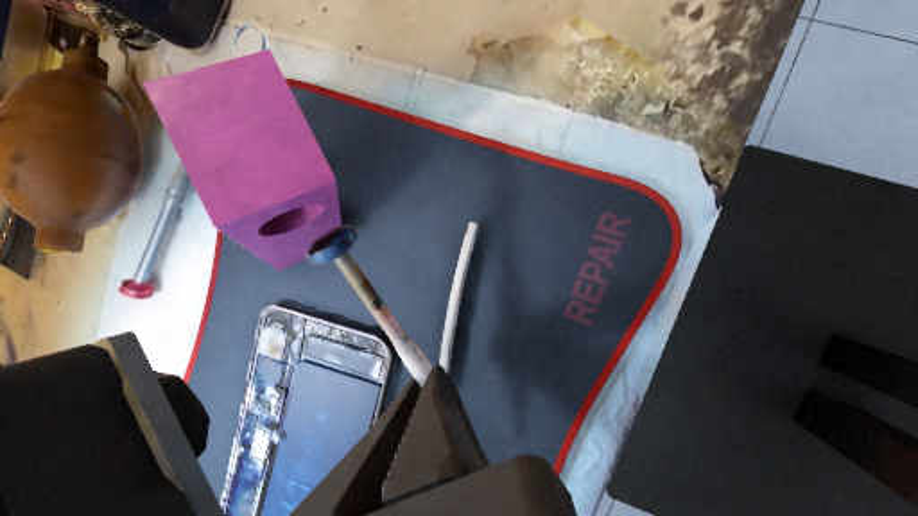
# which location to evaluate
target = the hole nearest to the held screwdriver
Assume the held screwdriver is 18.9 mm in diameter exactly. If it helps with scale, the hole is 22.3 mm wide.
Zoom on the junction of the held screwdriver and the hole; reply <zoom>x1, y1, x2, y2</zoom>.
<zoom>180, 120, 460, 400</zoom>
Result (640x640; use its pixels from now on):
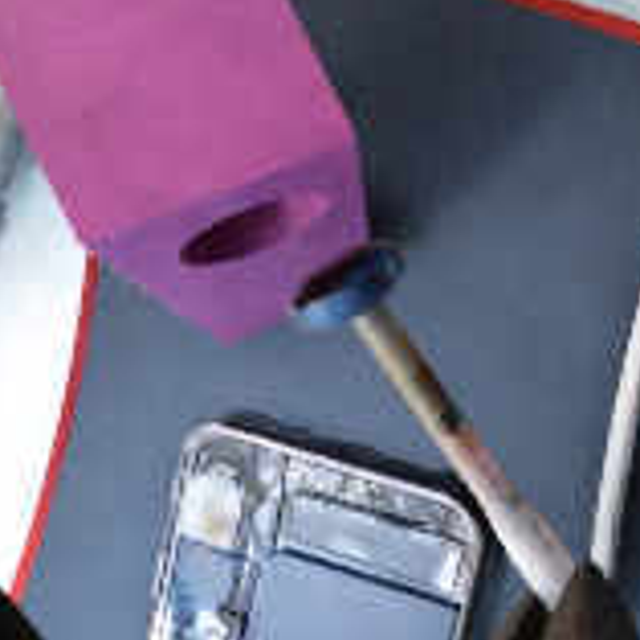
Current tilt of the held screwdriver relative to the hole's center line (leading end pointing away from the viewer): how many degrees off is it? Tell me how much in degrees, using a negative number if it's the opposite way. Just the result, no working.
-19
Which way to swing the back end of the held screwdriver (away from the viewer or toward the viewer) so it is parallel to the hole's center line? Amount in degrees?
19 degrees toward
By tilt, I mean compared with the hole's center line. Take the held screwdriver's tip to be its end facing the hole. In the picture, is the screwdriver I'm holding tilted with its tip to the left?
Yes
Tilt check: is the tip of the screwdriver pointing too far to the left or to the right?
left
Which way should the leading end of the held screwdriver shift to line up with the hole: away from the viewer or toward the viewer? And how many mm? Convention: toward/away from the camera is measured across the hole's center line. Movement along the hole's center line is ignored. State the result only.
6.0 mm toward
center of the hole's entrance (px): (257, 230)
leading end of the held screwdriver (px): (332, 262)
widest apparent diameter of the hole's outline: 161 px
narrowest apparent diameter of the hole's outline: 44 px
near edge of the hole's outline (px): (244, 209)
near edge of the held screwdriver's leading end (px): (339, 266)
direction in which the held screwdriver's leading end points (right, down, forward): [-0.47, -0.82, -0.33]
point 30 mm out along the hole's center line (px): (348, 413)
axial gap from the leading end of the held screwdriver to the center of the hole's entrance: 7.4 mm
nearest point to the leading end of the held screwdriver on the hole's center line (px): (279, 275)
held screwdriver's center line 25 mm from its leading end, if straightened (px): (404, 406)
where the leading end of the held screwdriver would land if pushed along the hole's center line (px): (311, 220)
